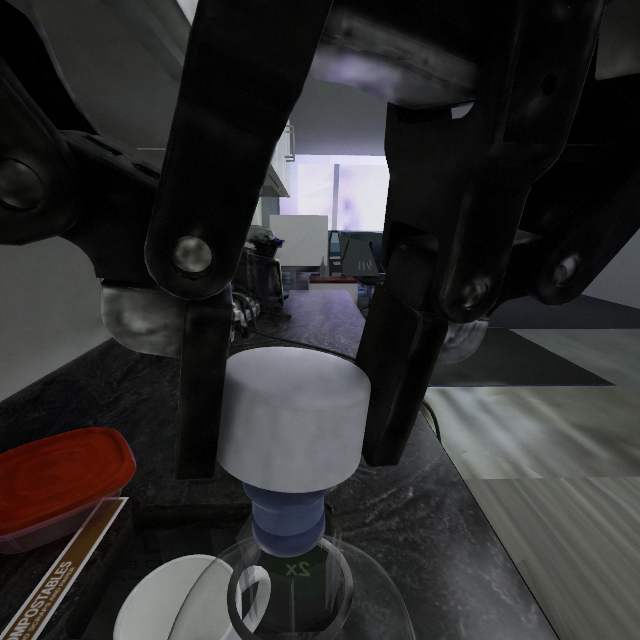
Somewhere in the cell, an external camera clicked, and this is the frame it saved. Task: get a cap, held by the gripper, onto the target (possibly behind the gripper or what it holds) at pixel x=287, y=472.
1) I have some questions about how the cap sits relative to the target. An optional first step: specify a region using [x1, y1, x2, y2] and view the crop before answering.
[140, 380, 400, 640]
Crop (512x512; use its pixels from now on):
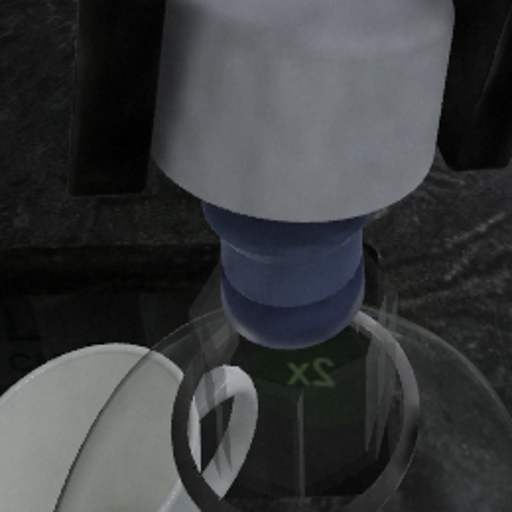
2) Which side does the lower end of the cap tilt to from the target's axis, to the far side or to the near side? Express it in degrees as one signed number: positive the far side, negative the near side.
-2
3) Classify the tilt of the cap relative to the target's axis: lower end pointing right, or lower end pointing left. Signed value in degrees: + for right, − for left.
-7
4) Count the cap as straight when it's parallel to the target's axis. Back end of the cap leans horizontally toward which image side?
Right
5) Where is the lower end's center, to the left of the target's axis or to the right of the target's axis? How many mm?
0.2 mm right
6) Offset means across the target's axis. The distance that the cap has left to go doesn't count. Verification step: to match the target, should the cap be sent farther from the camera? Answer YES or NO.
YES
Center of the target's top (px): (291, 181)
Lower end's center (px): (292, 125)
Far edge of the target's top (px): (290, 128)
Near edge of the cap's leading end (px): (294, 224)
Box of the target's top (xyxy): [200, 129, 378, 247]
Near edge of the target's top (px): (291, 248)
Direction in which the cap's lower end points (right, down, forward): [-0.13, 0.97, 0.20]
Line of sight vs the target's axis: 52°
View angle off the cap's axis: 59°
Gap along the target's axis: 9.0 mm
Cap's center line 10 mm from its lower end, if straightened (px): (290, 44)
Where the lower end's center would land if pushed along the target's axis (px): (293, 194)
